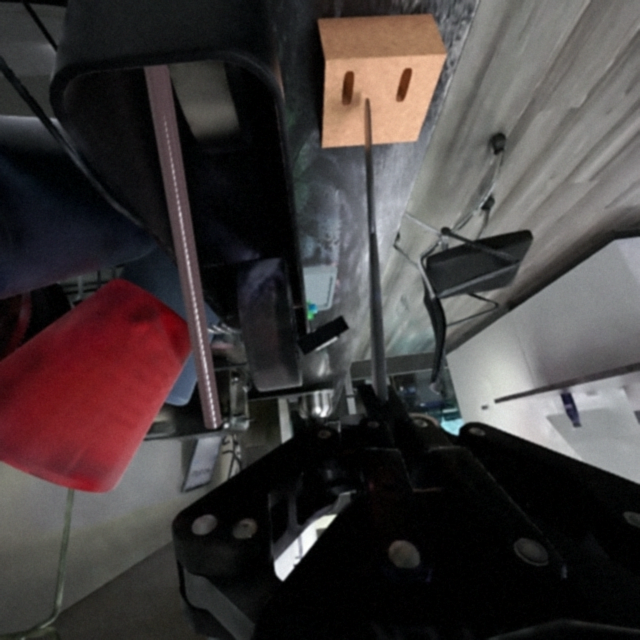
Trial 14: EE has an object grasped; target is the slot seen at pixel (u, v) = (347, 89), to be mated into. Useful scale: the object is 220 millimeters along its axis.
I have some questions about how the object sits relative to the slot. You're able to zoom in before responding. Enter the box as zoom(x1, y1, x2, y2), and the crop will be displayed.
zoom(280, 40, 420, 180)
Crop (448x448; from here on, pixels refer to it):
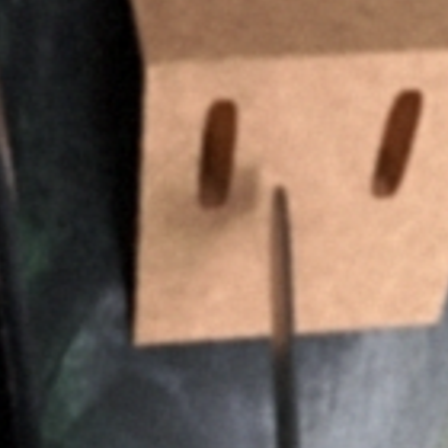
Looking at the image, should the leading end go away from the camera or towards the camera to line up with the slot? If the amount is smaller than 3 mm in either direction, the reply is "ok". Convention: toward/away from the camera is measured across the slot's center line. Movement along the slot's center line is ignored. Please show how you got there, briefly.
Leading end at (277, 198), slot at (217, 157)
Gap along the axis ≈ 6.1 mm
Pushed straight in, it lands at (272, 177)
Its miss has a component of 39.7 px away from the camera
Scale that way ≈ 4.6 px/mm
Offset = 39.7 / 4.6 = 8.6 mm
=> Towards
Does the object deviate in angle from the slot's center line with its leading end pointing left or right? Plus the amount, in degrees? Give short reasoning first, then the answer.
Leading end at (277, 198)
50 mm back along its center line: (286, 391)
If it were straight, that would be at (322, 389)
The difference has a component of 36.6 px left
At about 5.57 px/mm, that's 36.6 / 5.57 = 6.6 mm
Its back end leans asin(6.6 / 50) = 8° that way, so its leading end points right
=> 8° right
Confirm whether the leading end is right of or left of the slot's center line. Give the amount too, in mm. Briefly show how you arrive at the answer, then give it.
Leading end at (277, 198), slot at (217, 157)
Gap along the axis ≈ 6.1 mm
Pushed straight in, it lands at (272, 177)
Its miss has a component of 49.4 px right
Scale that way ≈ 5.17 px/mm
Offset = 49.4 / 5.17 = 9.6 mm
=> 9.6 mm right
